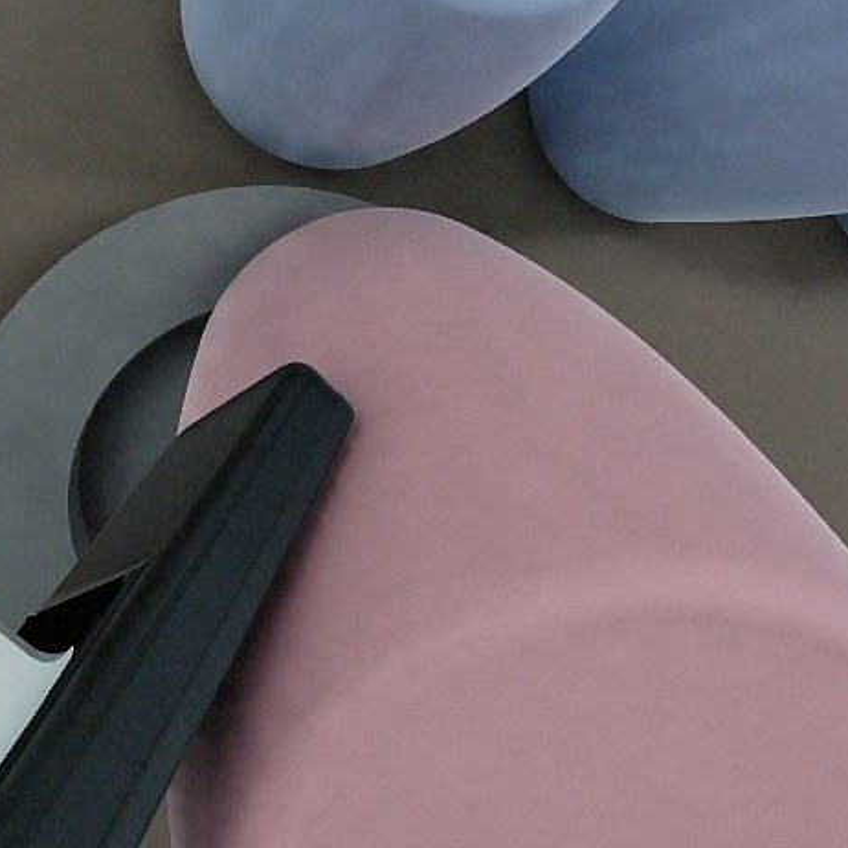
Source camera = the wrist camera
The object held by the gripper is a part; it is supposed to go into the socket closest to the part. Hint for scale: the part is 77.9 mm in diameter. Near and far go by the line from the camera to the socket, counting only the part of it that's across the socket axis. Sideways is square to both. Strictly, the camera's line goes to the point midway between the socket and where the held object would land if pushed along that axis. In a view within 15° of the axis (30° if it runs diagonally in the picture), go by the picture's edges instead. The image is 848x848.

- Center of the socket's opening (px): (272, 492)

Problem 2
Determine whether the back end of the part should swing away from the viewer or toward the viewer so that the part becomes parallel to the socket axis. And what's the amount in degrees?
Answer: 1 degree toward
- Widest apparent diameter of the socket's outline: 398 px
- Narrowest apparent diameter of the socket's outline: 368 px
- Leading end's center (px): (381, 393)

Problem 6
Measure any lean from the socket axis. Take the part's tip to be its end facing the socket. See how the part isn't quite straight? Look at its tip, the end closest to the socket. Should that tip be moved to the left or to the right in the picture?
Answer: Left

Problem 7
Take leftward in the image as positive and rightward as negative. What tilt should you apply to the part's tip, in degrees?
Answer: 7°
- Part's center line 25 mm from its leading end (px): (402, 441)
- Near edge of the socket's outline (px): (181, 322)

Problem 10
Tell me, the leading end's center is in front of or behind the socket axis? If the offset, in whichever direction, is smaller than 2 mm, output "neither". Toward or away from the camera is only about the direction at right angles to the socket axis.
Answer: In front
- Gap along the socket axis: 7 mm
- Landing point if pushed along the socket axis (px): (373, 385)
